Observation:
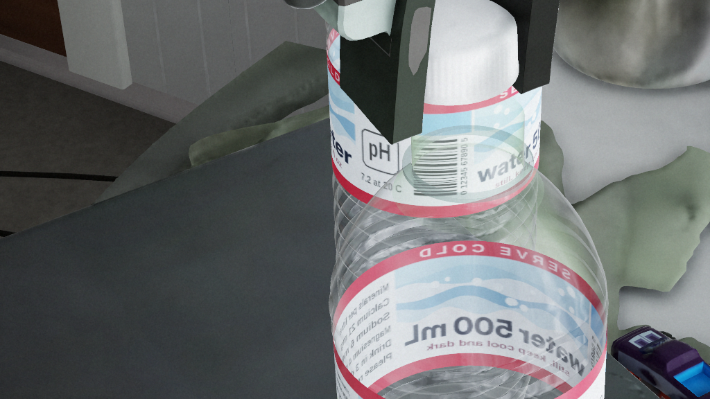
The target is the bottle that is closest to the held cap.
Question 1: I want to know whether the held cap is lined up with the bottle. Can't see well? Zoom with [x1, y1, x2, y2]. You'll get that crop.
[290, 0, 610, 320]
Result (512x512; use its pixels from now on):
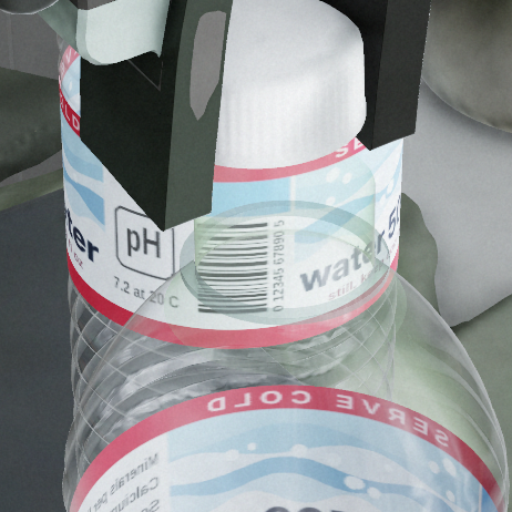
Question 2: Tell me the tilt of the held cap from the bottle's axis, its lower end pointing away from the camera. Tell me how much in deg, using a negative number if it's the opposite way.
-1
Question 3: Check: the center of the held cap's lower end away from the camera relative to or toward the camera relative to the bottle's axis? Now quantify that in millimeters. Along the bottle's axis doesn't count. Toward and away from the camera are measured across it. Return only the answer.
2.5 mm away
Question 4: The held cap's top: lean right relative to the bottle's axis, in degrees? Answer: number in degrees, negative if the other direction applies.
-1
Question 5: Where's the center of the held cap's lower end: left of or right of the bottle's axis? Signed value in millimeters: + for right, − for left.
-3.0
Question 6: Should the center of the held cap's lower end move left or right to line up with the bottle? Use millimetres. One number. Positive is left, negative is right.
-3.0
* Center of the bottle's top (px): (284, 255)
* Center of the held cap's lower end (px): (260, 114)
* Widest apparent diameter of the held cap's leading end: 210 px
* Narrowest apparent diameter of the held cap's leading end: 105 px
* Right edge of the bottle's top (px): (390, 254)
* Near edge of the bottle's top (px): (285, 317)
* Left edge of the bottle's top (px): (178, 256)
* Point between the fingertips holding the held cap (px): (242, 137)
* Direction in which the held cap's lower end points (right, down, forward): [0.06, 0.82, 0.56]
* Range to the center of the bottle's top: 36.0 cm
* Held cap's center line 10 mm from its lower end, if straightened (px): (259, 46)
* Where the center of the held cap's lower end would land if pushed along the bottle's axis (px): (262, 245)
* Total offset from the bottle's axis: 3.9 mm
